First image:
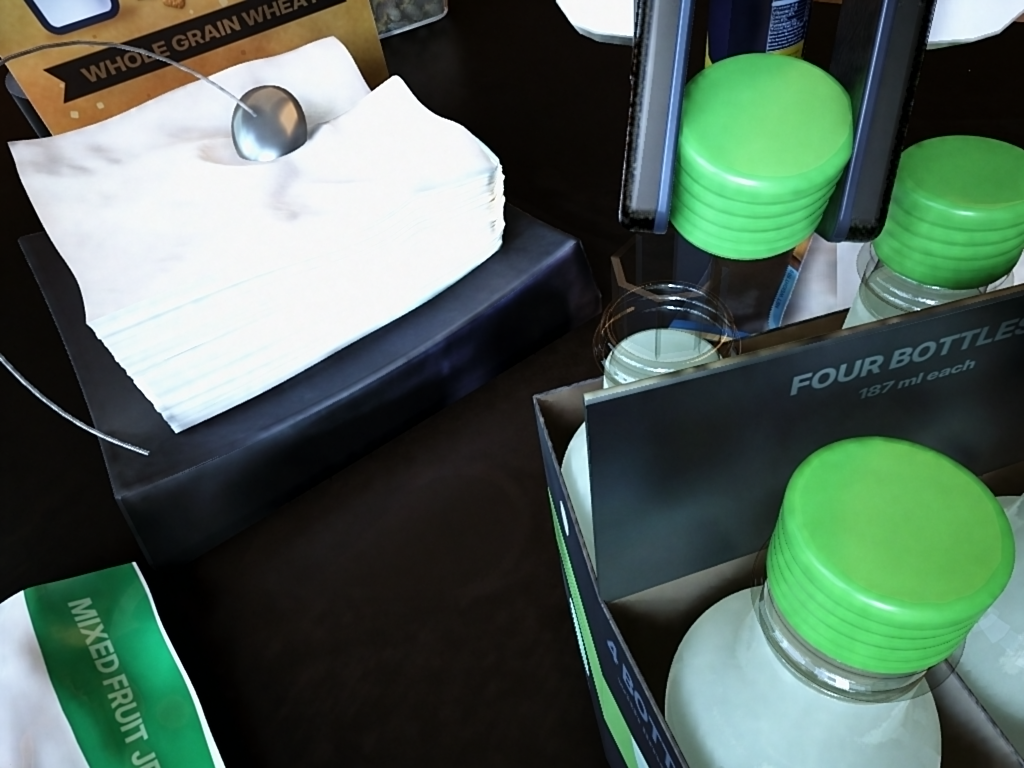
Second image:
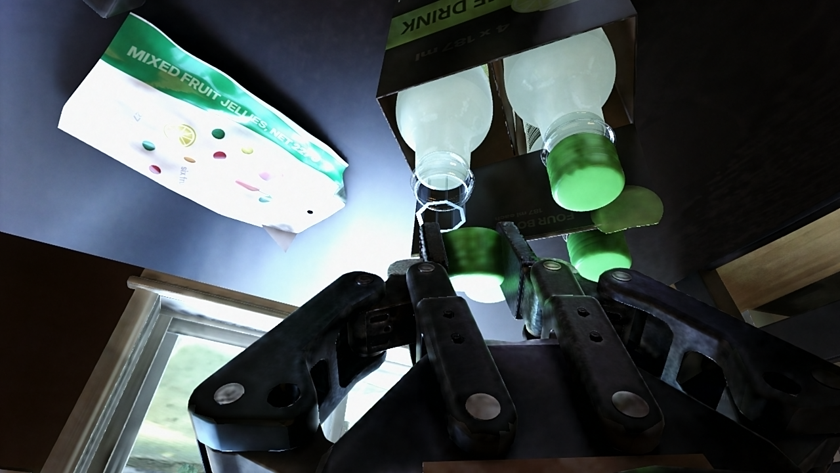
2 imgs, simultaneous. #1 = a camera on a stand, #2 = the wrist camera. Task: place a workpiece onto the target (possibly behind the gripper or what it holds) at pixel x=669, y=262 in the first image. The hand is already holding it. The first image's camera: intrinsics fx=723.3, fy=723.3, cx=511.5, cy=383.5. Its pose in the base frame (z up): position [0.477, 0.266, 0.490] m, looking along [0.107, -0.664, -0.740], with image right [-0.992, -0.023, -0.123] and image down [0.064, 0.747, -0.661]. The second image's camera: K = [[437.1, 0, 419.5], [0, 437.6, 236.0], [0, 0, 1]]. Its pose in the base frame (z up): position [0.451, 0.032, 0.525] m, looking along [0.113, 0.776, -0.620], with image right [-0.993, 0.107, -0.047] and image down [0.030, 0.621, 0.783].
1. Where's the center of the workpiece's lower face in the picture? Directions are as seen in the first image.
[740, 196]
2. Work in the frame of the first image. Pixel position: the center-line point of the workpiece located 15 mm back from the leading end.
[762, 127]
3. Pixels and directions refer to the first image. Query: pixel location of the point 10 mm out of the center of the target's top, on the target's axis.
[671, 214]
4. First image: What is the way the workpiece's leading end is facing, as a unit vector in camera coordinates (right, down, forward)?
[0.08, 0.42, 0.91]
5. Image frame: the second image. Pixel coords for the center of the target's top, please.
[441, 217]
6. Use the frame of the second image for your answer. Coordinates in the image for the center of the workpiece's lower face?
[468, 239]
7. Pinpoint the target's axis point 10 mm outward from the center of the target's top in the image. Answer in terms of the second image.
[440, 236]
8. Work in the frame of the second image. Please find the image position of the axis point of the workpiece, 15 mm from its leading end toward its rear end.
[471, 276]
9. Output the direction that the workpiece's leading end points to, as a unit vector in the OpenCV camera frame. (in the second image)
[-0.03, -0.93, 0.37]
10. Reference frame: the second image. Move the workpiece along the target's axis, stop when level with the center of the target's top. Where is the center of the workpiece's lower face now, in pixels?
[467, 215]
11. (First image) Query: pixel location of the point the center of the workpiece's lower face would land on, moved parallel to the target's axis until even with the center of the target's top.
[732, 255]
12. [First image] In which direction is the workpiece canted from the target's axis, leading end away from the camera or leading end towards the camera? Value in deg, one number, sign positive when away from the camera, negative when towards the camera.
+16
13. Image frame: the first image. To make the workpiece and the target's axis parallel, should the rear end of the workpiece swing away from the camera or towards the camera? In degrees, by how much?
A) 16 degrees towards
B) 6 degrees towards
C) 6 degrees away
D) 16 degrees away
D
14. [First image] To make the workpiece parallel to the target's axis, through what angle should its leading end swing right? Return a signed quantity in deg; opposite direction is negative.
+6
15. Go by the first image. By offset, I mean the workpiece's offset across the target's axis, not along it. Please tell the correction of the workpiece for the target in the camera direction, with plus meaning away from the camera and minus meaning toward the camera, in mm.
-2.6 mm
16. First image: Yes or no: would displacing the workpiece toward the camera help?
Yes
